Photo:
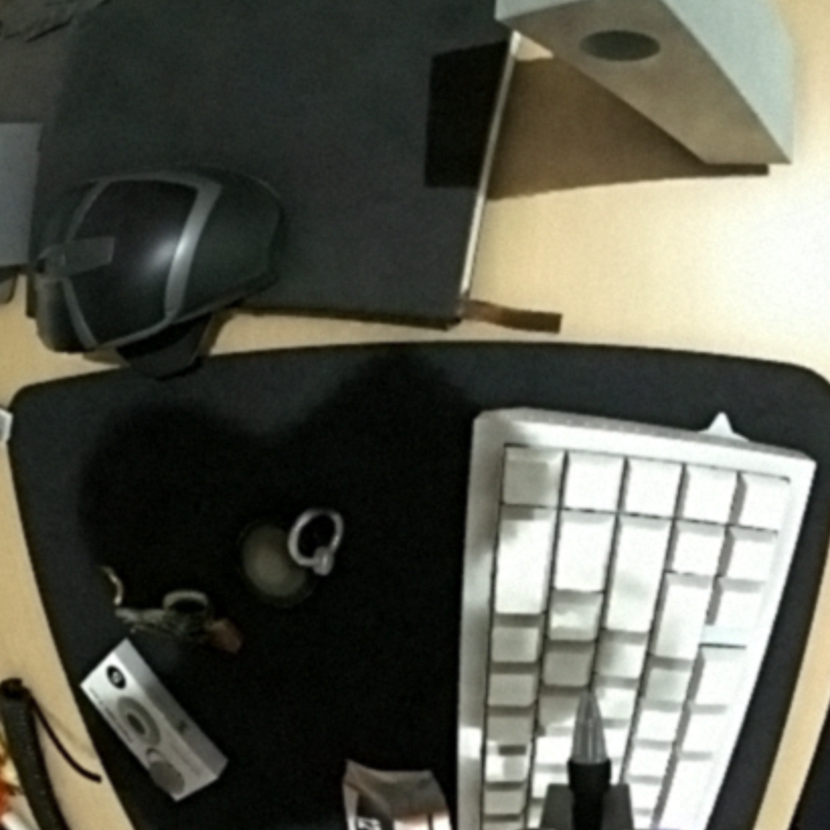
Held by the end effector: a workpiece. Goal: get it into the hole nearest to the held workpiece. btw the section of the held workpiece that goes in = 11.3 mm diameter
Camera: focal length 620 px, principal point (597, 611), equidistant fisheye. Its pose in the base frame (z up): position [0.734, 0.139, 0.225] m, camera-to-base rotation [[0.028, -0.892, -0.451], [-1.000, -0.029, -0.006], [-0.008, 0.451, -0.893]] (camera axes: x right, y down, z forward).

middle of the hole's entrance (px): (619, 46)
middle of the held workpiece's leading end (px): (588, 693)
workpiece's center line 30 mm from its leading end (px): (589, 806)
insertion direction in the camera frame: [0.03, -0.89, -0.45]
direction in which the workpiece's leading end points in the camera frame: [-0.01, -1.00, -0.05]
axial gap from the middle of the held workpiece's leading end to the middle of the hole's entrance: 148.5 mm
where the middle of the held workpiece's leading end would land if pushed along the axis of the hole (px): (607, 45)
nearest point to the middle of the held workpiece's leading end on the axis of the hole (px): (598, 693)

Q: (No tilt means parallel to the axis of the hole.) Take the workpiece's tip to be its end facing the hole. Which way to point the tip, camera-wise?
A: Toward the camera.

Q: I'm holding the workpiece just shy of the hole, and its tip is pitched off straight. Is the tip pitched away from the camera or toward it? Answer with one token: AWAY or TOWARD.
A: AWAY

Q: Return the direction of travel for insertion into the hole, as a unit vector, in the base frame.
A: [1.00, 0.00, 0.00]

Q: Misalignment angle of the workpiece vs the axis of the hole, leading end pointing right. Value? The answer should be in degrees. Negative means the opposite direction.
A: -2

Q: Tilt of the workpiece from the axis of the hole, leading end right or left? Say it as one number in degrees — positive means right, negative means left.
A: -2

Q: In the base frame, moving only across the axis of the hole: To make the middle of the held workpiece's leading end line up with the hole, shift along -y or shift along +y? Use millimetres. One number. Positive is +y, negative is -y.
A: -2.5
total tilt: 24°
